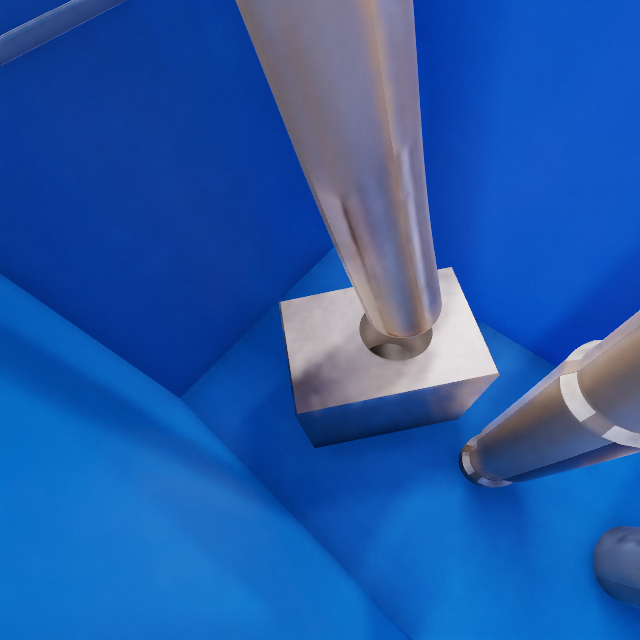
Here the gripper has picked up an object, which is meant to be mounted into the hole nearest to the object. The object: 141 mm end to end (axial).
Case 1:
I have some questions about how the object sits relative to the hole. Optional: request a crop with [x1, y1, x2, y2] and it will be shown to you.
[240, 20, 600, 380]
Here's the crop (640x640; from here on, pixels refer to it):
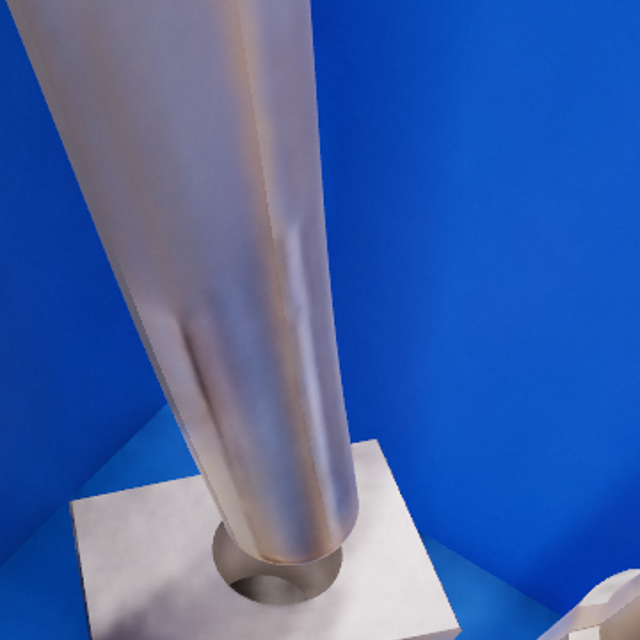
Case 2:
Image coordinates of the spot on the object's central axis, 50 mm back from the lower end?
(213, 196)
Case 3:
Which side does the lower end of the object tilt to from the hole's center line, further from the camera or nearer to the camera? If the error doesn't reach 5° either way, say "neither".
neither
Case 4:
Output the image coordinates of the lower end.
(291, 516)
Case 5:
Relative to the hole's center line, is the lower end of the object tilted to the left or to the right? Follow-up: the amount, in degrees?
Right, 13.1°
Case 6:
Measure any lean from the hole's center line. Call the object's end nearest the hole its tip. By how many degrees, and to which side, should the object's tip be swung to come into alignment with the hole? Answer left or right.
13.1 degrees, left
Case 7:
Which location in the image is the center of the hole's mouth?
(276, 549)
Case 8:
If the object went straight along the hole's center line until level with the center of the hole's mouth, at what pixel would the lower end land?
(283, 552)
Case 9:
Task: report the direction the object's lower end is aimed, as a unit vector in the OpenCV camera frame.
[0.31, 0.51, 0.80]
